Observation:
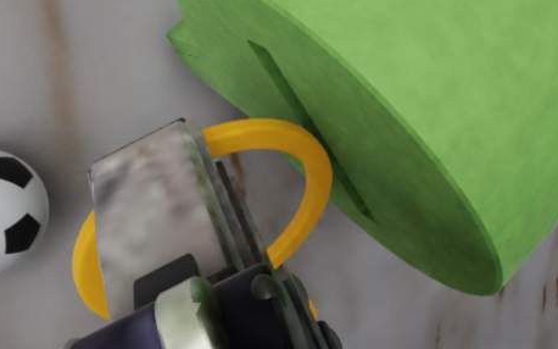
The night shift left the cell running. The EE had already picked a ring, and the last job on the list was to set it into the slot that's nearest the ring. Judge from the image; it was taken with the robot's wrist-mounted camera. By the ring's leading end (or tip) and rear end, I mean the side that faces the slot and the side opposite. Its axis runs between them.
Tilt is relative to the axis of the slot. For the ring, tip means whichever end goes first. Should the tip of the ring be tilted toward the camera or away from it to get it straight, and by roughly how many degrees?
Away from the camera, 4°
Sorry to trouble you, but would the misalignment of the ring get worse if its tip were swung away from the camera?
No
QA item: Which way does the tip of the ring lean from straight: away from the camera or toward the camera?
The tip leans 4° toward the camera.
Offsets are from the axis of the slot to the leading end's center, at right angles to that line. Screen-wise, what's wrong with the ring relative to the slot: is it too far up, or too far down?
It's too far down on the screen.
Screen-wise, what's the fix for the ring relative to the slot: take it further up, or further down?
Take it further up on the screen.
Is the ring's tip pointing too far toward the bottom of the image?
Yes
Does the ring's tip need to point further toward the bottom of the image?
No
